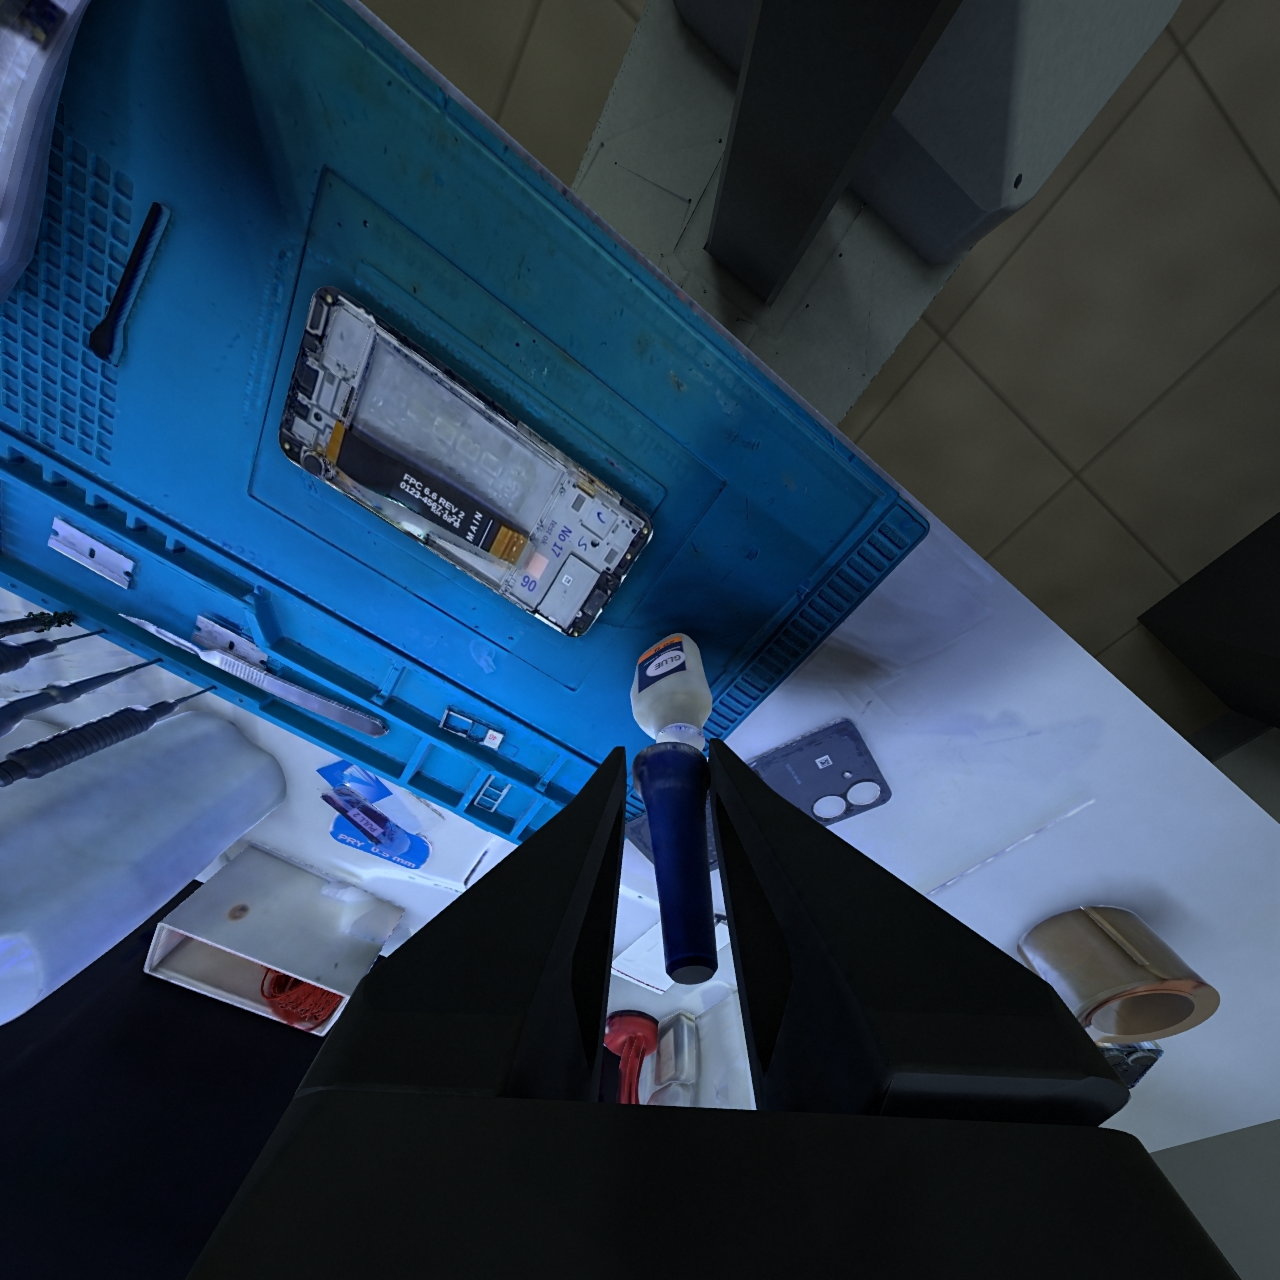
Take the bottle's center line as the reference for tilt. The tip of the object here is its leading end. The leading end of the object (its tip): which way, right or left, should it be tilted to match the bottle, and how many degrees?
Right, 3°
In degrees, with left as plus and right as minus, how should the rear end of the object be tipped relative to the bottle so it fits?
+3°
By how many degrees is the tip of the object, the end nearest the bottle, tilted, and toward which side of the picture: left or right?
3° to the left
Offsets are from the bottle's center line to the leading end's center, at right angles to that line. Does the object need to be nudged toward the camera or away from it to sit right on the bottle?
Away from it
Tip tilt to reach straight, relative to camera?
6° away from the camera.
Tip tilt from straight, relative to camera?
6° toward the camera.
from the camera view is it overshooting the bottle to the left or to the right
to the left
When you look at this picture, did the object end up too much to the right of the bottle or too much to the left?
left
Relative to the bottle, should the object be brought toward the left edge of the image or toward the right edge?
It should be brought toward the right edge.
